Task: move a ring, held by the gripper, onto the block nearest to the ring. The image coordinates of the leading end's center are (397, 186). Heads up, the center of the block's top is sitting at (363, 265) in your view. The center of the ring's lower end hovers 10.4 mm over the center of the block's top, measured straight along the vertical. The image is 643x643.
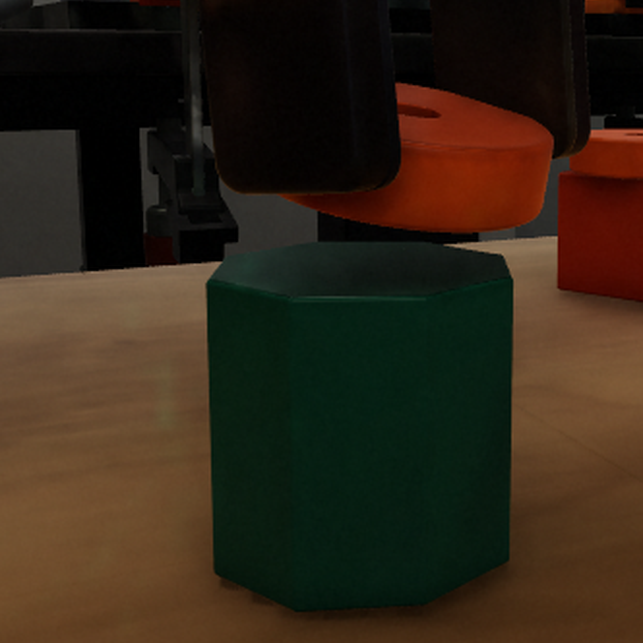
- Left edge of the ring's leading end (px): (246, 165)
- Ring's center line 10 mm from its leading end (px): (409, 109)
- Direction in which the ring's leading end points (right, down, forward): [-0.19, 0.95, 0.26]
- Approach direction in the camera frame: [-0.02, 0.99, 0.15]
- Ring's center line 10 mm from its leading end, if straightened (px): (396, 107)
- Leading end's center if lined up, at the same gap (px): (363, 184)
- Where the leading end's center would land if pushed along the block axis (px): (397, 268)
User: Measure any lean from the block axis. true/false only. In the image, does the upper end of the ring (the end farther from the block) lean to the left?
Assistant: false
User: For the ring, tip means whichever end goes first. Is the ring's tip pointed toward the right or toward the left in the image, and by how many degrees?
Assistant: Toward the left, 8°
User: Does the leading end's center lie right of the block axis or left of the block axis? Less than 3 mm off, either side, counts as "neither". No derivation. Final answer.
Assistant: Right
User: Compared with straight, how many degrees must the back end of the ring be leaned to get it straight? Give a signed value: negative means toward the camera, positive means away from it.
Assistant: +8°
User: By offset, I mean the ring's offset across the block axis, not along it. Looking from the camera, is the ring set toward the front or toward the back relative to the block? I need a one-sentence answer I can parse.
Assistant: It is set toward the front.
